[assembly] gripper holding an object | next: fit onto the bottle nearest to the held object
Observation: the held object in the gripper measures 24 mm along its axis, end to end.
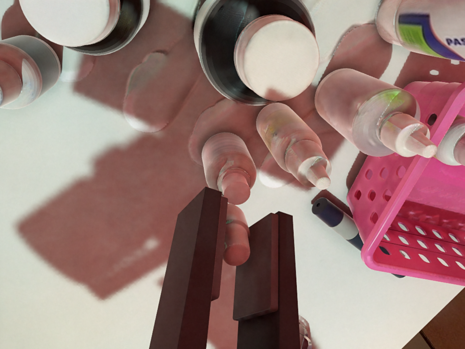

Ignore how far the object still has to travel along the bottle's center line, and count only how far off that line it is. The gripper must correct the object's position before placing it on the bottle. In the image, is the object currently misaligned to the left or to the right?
To the left
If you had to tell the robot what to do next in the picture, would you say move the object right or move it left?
I'd say move it right.
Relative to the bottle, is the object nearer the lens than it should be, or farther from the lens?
Nearer
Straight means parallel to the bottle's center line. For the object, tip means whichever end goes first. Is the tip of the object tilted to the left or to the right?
The tip is tilted to the left.
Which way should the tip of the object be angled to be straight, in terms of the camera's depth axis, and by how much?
Toward the camera, 4°
